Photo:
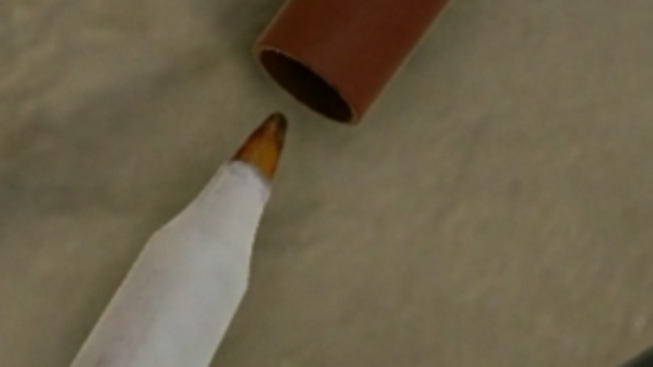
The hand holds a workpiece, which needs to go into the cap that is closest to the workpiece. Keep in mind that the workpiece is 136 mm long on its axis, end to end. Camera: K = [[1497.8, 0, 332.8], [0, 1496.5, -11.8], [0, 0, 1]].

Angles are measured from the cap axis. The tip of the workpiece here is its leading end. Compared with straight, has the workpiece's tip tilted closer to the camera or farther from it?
Farther from the camera.
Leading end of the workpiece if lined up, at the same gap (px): [279, 121]
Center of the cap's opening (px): [305, 86]
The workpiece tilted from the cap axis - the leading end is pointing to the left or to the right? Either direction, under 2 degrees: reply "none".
Left
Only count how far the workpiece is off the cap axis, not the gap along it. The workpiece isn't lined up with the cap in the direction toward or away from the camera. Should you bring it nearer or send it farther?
Farther
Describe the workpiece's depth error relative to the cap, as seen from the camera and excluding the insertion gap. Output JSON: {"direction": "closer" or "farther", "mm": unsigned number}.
{"direction": "closer", "mm": 1.8}
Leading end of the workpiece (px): [281, 116]
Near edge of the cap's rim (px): [315, 72]
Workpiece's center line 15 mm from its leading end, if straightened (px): [167, 268]
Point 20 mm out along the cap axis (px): [157, 284]
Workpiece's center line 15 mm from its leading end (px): [202, 255]
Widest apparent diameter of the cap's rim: 113 px
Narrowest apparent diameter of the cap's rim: 32 px
